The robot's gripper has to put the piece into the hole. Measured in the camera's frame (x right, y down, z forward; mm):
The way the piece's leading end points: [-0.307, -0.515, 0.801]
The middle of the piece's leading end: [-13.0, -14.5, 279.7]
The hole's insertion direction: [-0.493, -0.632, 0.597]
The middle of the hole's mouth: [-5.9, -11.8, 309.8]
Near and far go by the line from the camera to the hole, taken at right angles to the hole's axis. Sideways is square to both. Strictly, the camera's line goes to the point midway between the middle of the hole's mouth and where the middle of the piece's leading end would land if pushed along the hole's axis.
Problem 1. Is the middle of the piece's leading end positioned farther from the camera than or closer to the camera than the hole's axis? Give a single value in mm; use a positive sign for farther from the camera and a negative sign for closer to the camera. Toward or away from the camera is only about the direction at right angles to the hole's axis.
-28.0
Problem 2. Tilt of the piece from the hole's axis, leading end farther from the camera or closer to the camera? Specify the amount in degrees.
16.7° farther
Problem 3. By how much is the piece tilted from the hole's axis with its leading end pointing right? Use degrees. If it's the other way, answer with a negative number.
+4.2
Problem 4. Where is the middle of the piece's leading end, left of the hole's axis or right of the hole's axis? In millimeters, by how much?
3.8 mm left
